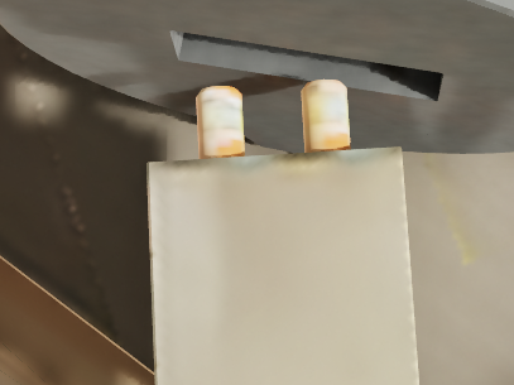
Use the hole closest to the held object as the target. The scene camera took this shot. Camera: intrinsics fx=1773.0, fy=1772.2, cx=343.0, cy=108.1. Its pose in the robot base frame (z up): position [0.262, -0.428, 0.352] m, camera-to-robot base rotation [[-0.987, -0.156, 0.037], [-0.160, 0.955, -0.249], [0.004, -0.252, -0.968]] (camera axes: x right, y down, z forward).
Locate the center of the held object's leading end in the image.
(271, 87)
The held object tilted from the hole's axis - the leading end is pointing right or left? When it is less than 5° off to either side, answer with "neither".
left
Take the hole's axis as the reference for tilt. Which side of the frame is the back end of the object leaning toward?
Right
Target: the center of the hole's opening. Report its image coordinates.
(306, 66)
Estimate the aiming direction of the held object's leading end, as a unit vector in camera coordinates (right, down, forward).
[-0.06, -0.97, 0.24]
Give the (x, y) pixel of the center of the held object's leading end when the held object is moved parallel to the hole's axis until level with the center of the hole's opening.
(275, 62)
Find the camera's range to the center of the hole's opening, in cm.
33.0 cm
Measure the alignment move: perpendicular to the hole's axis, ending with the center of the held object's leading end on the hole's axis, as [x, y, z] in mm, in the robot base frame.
[-5.9, 0.0, 0.2]
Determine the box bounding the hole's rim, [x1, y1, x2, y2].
[169, 30, 443, 101]
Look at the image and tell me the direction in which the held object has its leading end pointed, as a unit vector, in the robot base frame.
[0.22, -0.97, 0.01]
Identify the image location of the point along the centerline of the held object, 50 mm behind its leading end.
(286, 356)
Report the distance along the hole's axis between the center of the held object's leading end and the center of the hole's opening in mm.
4.9 mm
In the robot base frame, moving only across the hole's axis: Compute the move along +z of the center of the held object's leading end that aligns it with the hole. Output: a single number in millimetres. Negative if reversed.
+0.2
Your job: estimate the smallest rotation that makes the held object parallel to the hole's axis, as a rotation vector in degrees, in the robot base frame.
[0, 0, -13]
